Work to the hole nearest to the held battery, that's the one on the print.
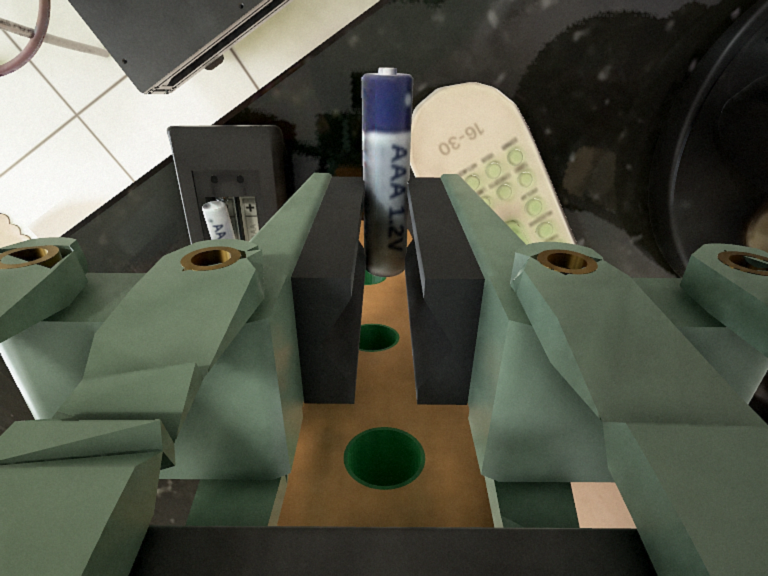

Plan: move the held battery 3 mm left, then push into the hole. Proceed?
Not yet. Swing the held battery's tail end 5° to the far side, pivoting on its leading end. Then make that move, and guide it straight in.

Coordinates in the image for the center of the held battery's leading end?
(385, 269)

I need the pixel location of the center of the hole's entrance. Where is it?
(372, 336)

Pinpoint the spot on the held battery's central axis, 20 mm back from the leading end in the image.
(386, 190)

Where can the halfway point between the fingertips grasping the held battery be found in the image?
(385, 225)

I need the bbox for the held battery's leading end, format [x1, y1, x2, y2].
[364, 260, 405, 279]

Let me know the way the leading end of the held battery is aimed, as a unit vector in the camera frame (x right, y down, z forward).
[-0.01, 0.87, 0.49]

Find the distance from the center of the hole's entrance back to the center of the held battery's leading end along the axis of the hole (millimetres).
19 mm

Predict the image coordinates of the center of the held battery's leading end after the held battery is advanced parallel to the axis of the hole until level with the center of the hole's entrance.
(384, 336)
